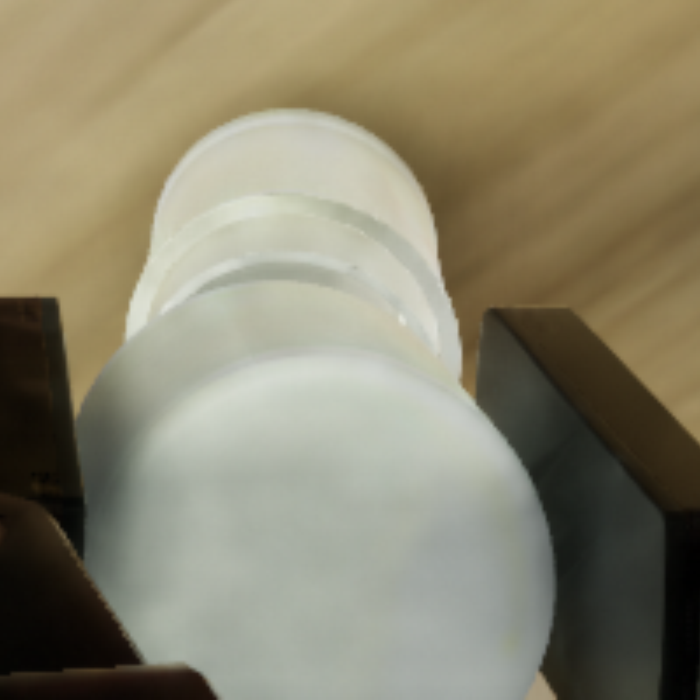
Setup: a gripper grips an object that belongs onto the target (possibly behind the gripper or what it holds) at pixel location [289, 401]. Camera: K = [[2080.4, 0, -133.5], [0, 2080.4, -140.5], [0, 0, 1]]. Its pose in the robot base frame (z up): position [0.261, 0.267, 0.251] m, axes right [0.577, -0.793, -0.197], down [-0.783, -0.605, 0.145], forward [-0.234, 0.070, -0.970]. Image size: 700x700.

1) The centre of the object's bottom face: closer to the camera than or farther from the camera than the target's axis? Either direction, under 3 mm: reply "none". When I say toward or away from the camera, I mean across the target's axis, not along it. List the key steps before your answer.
Leading end at (272,488), target at (289,401)
Gap along the axis ≈ 37.4 mm
Pushed straight on, it lands at (275,315)
Its miss has a component of 85.0 px closer to the camera
Scale that way ≈ 10.01 px/mm
Offset = 85.0 / 10.01 = 8.5 mm
Answer: closer

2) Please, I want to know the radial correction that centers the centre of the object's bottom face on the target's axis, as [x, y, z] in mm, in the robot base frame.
[-5.9, -6.3, 0.0]

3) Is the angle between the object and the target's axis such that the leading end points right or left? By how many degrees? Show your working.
Leading end at (272,488)
20 mm back along its center line: (326,592)
If it were straight, that would be at (270,616)
The difference has a component of 56.3 px right
At about 15.01 px/mm, that's 56.3 / 15.01 = 3.8 mm
Its back end leans asin(3.8 / 20) = 11° that way, so its leading end points left
Answer: left, 11°

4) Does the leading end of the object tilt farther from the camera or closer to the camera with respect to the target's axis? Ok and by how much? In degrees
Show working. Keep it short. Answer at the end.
Leading end at (272,488)
20 mm back along its center line: (326,592)
If it were straight, that would be at (270,616)
The difference has a component of 24.7 px closer to the camera
At about 13.74 px/mm, that's 24.7 / 13.74 = 1.8 mm
Its back end leans asin(1.8 / 20) = 5° that way, so its leading end points farther from the camera
Answer: farther, 5°

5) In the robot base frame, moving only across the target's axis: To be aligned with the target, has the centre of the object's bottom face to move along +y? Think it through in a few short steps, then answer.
Move right ≈ 1.4 mm, along [0.61, -0.80, 0.00]
Move farther from the camera ≈ 8.5 mm, along [-0.80, -0.61, 0.00]
y: 1.4 × -0.8 + 8.5 × -0.61 = -6.3 mm
Answer: no

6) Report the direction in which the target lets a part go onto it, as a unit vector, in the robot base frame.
[0.00, 0.00, -1.00]

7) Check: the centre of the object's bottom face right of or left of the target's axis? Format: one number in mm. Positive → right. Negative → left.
-1.4

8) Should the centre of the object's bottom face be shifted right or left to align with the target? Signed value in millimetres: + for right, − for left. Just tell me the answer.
1.4
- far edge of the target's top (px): (288,548)
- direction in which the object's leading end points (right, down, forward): [0.01, -0.05, 1.00]
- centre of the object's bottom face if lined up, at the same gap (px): (289,592)
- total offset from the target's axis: 8.6 mm
